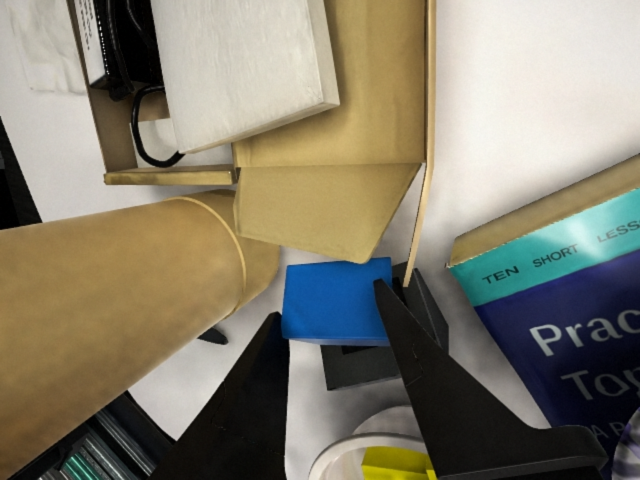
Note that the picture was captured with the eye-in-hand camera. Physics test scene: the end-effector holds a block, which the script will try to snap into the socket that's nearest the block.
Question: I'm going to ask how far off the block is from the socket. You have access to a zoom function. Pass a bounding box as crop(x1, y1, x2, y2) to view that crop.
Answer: crop(280, 200, 470, 390)
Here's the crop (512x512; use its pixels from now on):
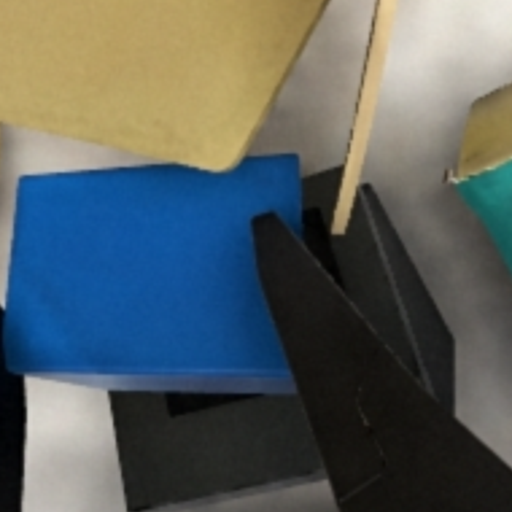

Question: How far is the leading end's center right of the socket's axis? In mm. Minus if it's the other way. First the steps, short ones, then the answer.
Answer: Leading end at [197, 298], socket at [245, 310]
Gap along the axis ≈ 24.3 mm
Pushed straight in, it lands at [234, 322]
Its miss has a component of 11.1 px left
Scale that way ≈ 4.64 px/mm
Offset = 11.1 / 4.64 = 2.4 mm
=> -2.4

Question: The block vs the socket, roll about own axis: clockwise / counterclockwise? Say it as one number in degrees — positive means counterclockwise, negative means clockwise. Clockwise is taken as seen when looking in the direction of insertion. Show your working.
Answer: Across its leading end, its midline runs from [196, 392] to [198, 212]
Matched to the socket, that would run from [218, 390] to [179, 216]
So it's rolled about 14° clockwise
=> -14

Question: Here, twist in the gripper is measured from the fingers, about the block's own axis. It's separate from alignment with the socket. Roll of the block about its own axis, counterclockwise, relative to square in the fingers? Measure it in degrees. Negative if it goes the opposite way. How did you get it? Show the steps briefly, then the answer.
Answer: Across its leading end, its midline runs from [196, 392] to [198, 212]
Square in the fingers, that would run from [220, 389] to [177, 216]
So it's rolled about 15° clockwise
=> -15

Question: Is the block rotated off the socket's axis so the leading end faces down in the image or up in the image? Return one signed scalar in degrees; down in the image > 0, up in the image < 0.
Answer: -1

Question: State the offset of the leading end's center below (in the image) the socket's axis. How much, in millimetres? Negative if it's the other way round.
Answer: 2.3

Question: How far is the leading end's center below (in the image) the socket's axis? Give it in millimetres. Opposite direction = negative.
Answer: 2.3

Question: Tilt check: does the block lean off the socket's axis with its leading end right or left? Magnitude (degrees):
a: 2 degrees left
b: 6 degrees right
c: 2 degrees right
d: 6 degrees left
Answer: a

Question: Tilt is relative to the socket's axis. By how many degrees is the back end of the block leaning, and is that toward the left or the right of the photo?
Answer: 2°, toward the right.
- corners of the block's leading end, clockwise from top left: [111, 217], [293, 206], [300, 395], [102, 390]
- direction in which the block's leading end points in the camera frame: [0.38, 0.39, 0.84]
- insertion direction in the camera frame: [0.41, 0.40, 0.82]
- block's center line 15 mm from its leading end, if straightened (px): [169, 280]
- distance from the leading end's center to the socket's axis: 3.3 mm
